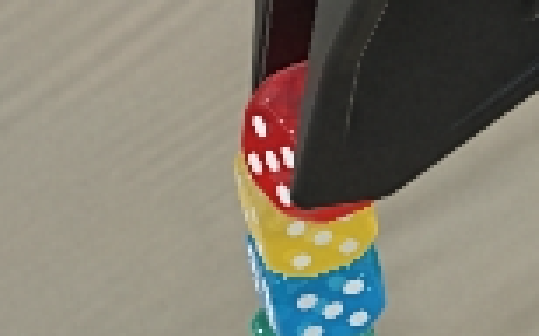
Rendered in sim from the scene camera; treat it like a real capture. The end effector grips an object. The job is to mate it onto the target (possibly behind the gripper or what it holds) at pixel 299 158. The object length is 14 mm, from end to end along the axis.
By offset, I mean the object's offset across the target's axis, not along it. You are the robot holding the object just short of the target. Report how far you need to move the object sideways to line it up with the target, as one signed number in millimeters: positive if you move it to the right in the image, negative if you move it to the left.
-1.5 mm
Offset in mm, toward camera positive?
6.3 mm
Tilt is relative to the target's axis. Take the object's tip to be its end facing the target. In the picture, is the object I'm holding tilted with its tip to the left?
Yes
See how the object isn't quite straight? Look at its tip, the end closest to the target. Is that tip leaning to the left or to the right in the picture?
Left
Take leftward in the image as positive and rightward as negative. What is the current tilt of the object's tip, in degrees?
12°
